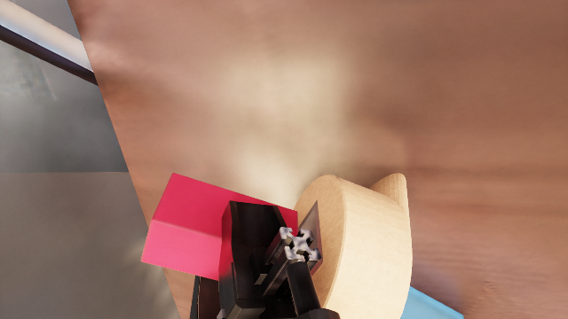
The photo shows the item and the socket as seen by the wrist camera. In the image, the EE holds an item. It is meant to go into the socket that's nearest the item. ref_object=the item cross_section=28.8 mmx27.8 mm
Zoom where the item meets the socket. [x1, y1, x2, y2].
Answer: [110, 59, 370, 319]
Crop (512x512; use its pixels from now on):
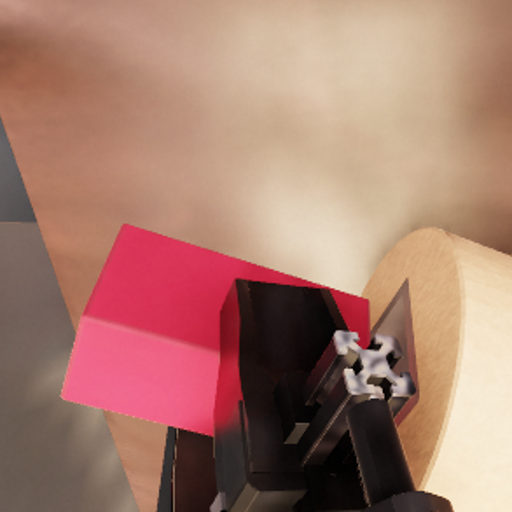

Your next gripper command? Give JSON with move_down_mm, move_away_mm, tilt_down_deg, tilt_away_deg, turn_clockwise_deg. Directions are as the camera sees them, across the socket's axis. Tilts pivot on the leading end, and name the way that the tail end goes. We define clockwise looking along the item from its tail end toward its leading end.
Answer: {"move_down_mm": -1.6, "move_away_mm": -7.7, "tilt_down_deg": -1, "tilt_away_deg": 0, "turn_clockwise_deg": -2}

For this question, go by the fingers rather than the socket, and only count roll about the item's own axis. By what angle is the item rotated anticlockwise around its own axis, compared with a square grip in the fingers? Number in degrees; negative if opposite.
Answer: -2
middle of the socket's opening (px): (376, 382)
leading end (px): (346, 380)
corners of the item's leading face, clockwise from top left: (371, 299), (374, 396), (321, 465), (325, 368)
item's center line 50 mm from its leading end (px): (138, 322)
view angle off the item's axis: 72°
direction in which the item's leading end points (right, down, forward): [0.92, 0.32, 0.23]
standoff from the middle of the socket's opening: 4.2 mm
